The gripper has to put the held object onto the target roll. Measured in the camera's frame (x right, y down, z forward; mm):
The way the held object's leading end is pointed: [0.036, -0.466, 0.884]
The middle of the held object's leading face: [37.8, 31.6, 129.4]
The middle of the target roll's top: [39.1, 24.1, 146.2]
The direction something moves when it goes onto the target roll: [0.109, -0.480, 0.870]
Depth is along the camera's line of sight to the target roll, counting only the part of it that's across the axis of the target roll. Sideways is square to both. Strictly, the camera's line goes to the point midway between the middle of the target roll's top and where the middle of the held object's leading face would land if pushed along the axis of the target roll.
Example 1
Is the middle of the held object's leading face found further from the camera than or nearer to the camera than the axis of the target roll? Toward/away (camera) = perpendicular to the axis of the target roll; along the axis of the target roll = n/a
Nearer
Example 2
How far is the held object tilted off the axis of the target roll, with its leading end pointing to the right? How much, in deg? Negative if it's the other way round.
-4.3
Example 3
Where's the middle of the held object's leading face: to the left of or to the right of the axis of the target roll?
Right
